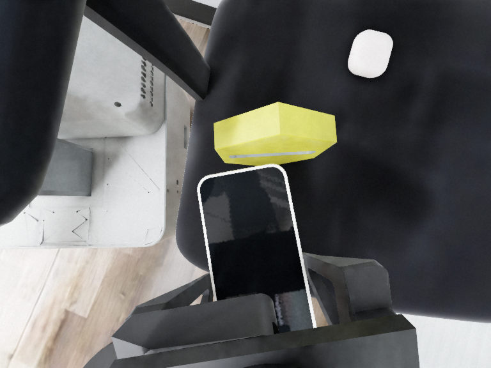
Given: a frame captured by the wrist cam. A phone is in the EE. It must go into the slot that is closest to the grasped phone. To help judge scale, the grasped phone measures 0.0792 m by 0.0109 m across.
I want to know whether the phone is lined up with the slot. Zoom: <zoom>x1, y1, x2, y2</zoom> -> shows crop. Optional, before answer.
<zoom>120, 100, 380, 360</zoom>
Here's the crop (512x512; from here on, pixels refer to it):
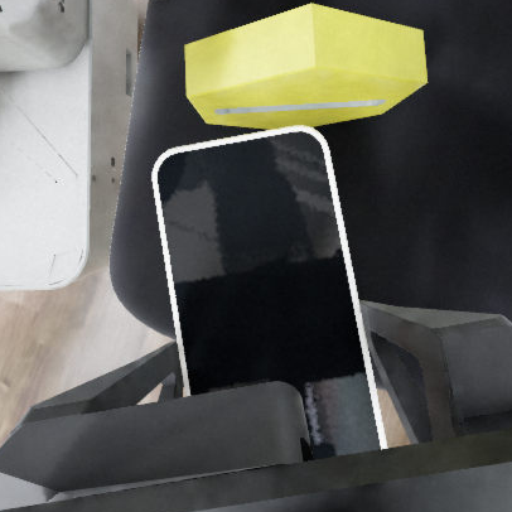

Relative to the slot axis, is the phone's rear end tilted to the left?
no

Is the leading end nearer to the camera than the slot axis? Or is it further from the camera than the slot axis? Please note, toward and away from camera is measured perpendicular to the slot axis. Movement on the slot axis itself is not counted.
nearer

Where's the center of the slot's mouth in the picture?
x=299, y=107

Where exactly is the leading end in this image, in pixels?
x=235, y=137

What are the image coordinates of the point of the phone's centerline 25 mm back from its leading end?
x=244, y=192

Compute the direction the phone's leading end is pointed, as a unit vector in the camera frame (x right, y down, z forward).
[-0.17, -0.98, 0.08]

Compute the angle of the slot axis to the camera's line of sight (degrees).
77°

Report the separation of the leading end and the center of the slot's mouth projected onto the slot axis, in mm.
18.3 mm

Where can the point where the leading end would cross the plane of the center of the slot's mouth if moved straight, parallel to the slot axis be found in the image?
x=233, y=97

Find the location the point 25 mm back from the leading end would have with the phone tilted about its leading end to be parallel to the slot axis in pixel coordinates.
x=237, y=192

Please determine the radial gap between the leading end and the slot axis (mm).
42.3 mm
